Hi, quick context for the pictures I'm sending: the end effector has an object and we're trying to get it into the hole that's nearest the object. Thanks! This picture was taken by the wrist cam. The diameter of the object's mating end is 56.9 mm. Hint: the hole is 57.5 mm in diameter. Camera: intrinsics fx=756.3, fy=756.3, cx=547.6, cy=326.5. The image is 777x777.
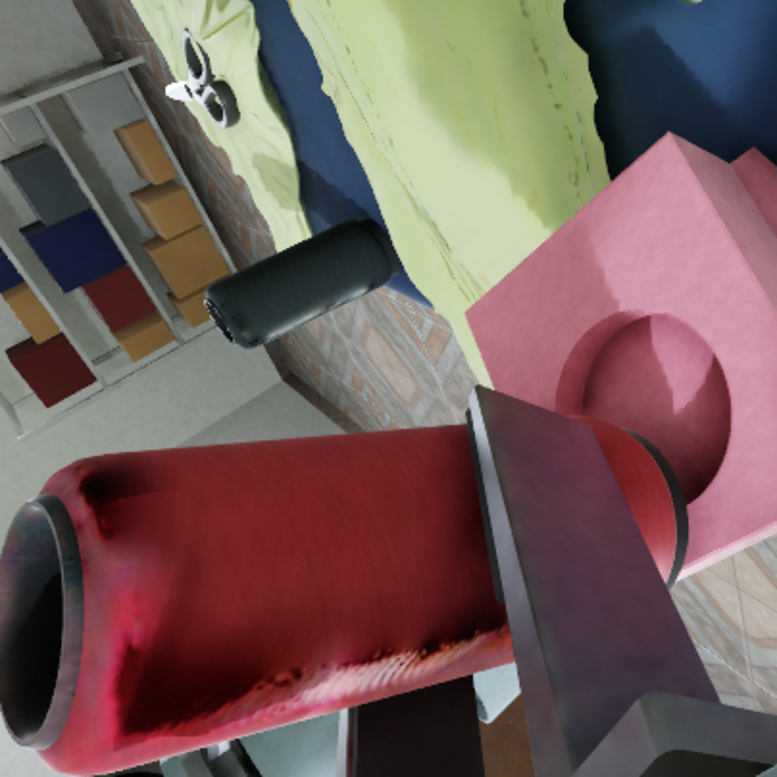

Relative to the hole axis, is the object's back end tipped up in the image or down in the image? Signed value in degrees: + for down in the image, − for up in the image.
-1
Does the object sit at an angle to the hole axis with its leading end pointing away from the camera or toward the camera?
toward
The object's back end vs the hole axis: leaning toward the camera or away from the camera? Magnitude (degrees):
away, 2°
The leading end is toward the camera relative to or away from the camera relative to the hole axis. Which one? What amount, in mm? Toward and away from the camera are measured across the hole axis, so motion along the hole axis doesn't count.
away, 12 mm
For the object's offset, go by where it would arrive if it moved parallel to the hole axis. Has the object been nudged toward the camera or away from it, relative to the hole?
Away from it
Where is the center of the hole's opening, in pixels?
(635, 412)
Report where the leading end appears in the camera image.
(608, 518)
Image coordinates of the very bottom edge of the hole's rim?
(650, 517)
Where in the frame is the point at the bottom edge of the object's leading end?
(620, 614)
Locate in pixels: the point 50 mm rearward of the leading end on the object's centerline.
(478, 540)
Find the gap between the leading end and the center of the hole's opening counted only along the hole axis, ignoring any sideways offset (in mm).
3 mm
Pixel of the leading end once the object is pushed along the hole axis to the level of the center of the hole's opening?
(613, 517)
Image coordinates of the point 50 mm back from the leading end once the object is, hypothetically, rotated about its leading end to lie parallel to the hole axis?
(482, 545)
